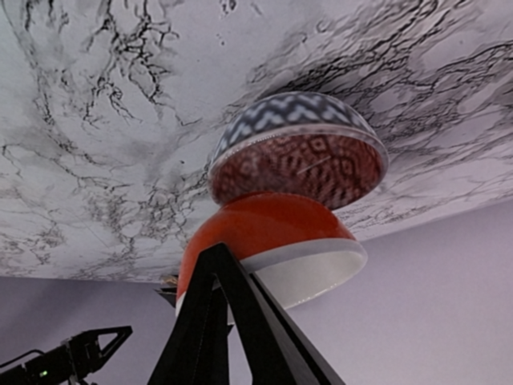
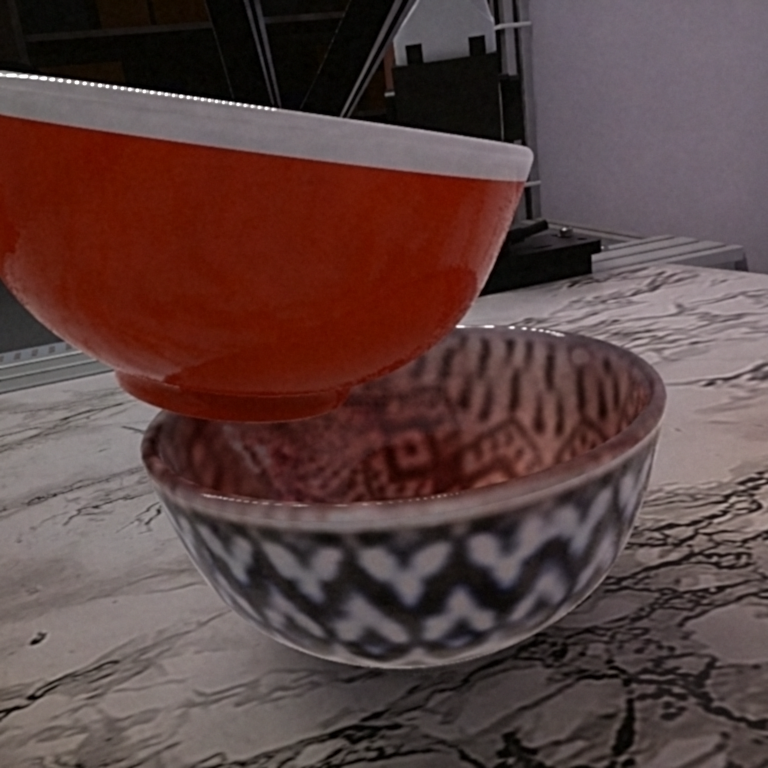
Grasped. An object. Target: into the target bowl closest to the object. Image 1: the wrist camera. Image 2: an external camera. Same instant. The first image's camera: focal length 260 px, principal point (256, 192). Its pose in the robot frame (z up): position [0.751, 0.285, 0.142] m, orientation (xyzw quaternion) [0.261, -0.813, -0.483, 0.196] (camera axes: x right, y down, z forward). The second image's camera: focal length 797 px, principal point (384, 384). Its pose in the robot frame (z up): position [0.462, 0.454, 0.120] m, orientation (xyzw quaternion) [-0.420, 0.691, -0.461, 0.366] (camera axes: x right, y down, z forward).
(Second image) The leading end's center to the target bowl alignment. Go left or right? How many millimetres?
Right, 37.5 mm
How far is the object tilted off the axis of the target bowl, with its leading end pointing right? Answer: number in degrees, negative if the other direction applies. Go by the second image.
-14
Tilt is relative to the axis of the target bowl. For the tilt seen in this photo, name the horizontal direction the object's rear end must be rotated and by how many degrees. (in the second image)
Left, 14°
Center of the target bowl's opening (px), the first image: (295, 188)
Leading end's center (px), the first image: (250, 212)
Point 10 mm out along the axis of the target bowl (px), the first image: (297, 201)
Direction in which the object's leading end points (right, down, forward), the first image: [-0.27, -0.79, 0.56]
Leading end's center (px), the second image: (235, 382)
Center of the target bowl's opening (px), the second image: (398, 390)
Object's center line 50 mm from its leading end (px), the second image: (253, 162)
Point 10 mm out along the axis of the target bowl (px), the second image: (393, 350)
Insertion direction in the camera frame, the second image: [0.12, 0.94, 0.31]
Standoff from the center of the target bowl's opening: 7.2 mm
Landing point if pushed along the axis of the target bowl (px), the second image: (240, 410)
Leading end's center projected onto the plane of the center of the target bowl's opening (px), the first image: (249, 203)
